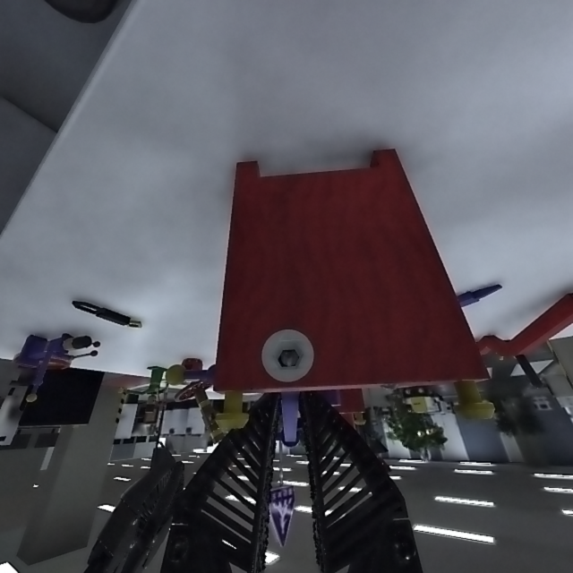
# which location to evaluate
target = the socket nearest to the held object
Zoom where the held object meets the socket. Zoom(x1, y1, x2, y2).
zoom(230, 290, 330, 390)
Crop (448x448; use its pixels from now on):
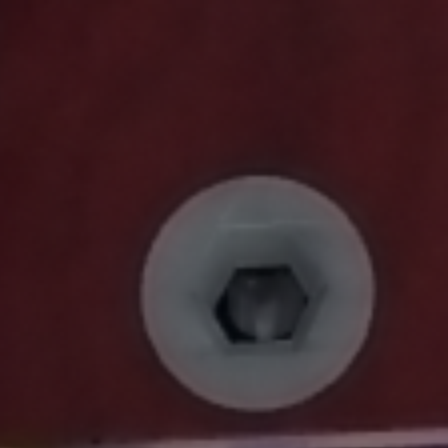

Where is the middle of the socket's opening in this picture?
[264, 314]

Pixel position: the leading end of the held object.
[265, 254]

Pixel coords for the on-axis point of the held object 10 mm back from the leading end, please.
[266, 313]

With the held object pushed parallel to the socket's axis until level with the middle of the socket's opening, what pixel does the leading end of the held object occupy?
[264, 249]

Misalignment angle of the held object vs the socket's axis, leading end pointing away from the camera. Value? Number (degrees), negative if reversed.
10

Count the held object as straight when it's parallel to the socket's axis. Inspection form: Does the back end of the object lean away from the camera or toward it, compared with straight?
The back end leans 10° toward the camera.

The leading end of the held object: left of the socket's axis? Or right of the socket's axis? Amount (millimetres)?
1 mm right

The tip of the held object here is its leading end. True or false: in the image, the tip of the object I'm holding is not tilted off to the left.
True

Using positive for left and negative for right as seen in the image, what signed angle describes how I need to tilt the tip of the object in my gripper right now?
6°

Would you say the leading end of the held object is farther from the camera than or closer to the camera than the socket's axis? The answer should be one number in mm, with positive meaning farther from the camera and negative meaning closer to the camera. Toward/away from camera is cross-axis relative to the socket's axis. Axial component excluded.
5

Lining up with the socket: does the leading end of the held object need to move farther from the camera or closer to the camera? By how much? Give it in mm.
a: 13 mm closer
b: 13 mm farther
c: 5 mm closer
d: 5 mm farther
c
